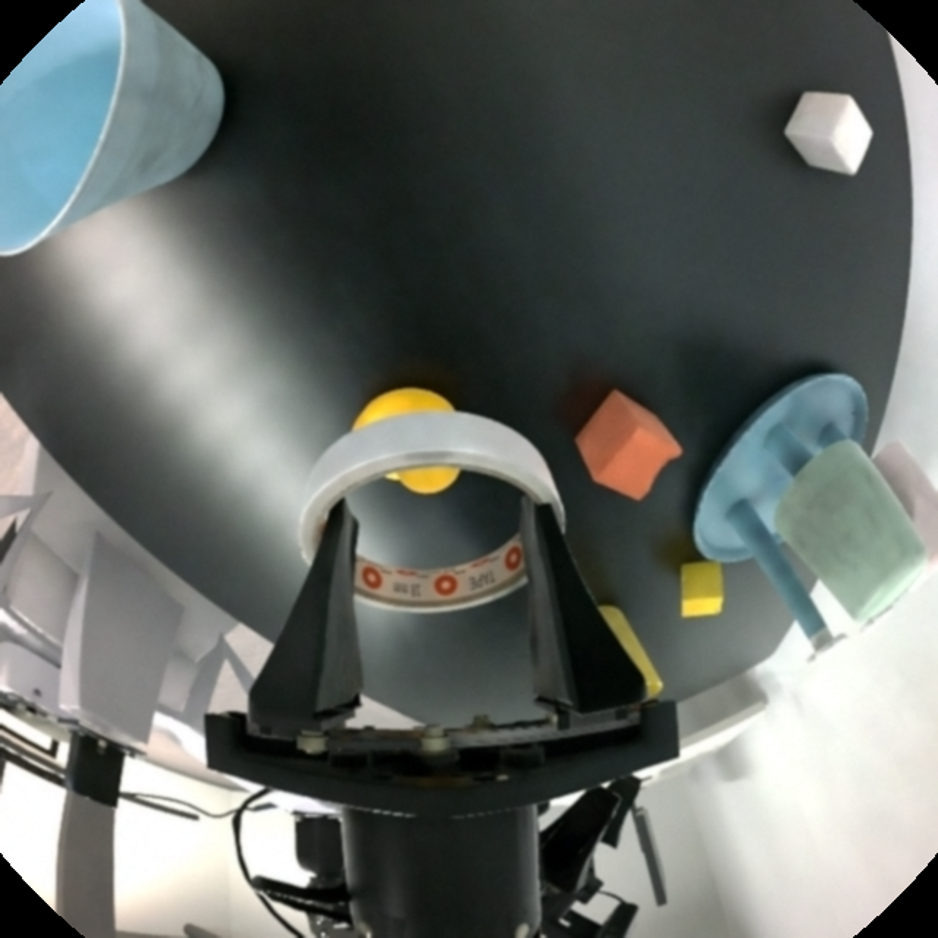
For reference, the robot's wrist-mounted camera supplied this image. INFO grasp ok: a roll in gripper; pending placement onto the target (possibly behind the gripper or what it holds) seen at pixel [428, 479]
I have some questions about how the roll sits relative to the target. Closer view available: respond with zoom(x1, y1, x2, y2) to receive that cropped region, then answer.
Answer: zoom(290, 220, 640, 570)
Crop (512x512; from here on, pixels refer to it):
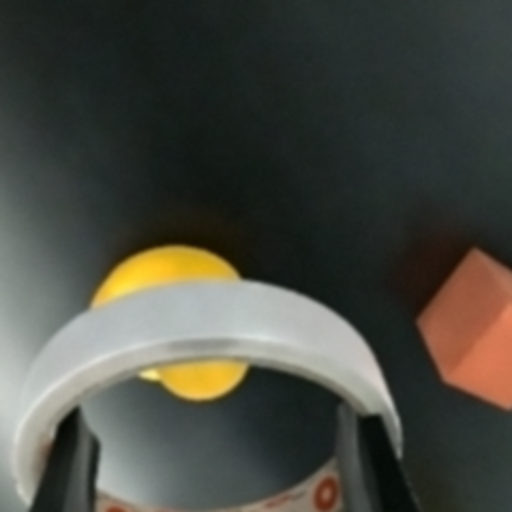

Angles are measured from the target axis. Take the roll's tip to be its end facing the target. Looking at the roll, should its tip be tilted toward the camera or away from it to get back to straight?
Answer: away

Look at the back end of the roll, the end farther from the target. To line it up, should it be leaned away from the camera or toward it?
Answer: Toward it

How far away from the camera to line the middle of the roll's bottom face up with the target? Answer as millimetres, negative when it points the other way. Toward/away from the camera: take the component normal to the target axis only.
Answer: 0
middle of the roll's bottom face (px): (204, 425)
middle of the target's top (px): (201, 379)
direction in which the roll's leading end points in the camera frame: [-0.13, -0.69, 0.71]
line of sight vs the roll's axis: 50°
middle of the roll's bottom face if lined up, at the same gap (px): (205, 426)
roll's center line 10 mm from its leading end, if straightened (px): (207, 455)
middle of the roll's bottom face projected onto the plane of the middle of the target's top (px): (200, 378)
